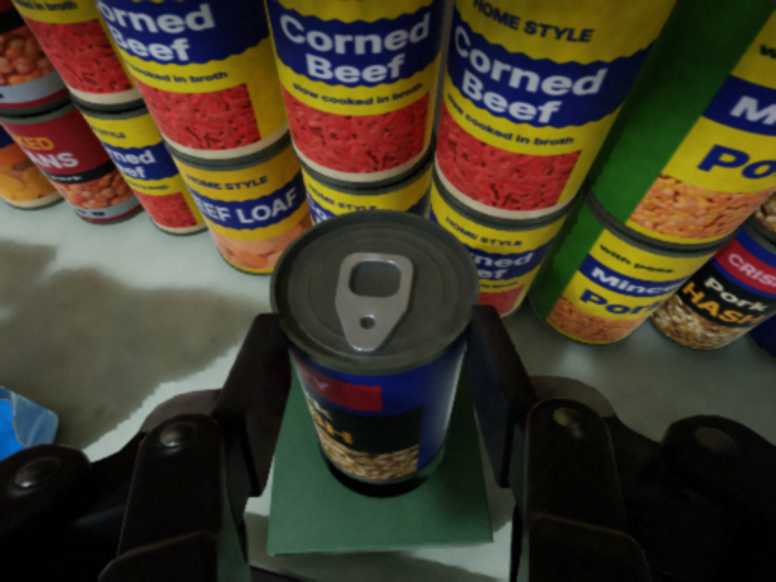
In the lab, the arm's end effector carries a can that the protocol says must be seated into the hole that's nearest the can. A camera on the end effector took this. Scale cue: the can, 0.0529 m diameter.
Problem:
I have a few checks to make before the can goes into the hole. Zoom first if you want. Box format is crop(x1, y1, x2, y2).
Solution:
crop(220, 232, 570, 582)
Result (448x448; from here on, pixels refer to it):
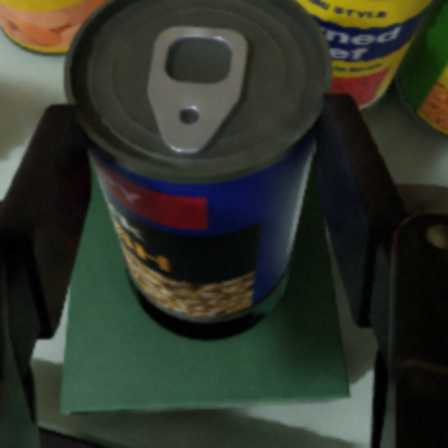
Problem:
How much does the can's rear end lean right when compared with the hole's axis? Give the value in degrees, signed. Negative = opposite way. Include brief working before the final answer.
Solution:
Leading end at (208,233)
50 mm back along its center line: (203,145)
If it were straight, that would be at (203,171)
The difference has a component of 0.9 px left
At about 4.2 px/mm, that's 0.9 / 4.2 = 0.2 mm
Its rear end leans asin(0.2 / 50) = 0° that way
Answer: 0
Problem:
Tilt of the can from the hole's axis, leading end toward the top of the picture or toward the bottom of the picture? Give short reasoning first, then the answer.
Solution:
Leading end at (208,233)
50 mm back along its center line: (203,145)
If it were straight, that would be at (203,171)
The difference has a component of 26.2 px toward the top of the picture
At about 3.89 px/mm, that's 26.2 / 3.89 = 6.7 mm
Its rear end leans asin(6.7 / 50) = 8° that way, so its leading end points toward the bottom of the picture
Answer: Down
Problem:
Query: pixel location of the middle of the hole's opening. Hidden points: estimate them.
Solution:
(208,249)
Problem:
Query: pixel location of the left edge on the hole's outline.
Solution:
(125,250)
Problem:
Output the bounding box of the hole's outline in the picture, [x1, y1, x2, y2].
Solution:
[125, 171, 291, 340]
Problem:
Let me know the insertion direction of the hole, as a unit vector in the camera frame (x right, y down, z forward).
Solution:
[0.01, 0.53, 0.85]
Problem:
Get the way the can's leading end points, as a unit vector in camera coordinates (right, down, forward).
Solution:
[0.02, 0.63, 0.77]
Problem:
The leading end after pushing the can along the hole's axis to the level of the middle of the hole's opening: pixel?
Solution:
(209,249)
